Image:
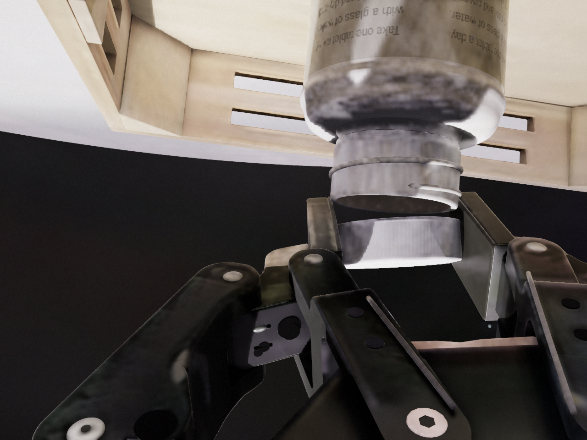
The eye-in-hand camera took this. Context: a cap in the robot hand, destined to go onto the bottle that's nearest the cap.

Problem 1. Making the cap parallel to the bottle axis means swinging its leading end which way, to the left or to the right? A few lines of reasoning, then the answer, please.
Leading end at (391, 226)
10 mm back along its center line: (393, 259)
If it were straight, that would be at (389, 259)
The difference has a component of 4.6 px to the right
At about 3.43 px/mm, that's 4.6 / 3.43 = 1.3 mm
Its rear end leans asin(1.3 / 10) = 7° that way, so its leading end points to the left
=> right

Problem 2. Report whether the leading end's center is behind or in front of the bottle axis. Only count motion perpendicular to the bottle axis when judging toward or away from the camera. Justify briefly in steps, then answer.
Leading end at (391, 226), bottle at (392, 204)
Gap along the axis ≈ 4.6 mm
Pushed straight on, it lands at (392, 211)
Its miss has a component of 6.3 px away from the viewer
Scale that way ≈ 0.49 px/mm
Offset = 6.3 / 0.49 = 12.9 mm
=> behind

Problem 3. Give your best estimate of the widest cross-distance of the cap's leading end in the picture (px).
137

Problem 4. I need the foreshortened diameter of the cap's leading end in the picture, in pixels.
16

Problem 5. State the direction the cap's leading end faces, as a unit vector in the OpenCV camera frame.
[-0.04, -0.99, 0.14]

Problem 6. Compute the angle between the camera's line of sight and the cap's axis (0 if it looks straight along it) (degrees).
83

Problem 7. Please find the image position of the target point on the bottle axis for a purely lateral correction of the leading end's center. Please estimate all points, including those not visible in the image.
(391, 221)
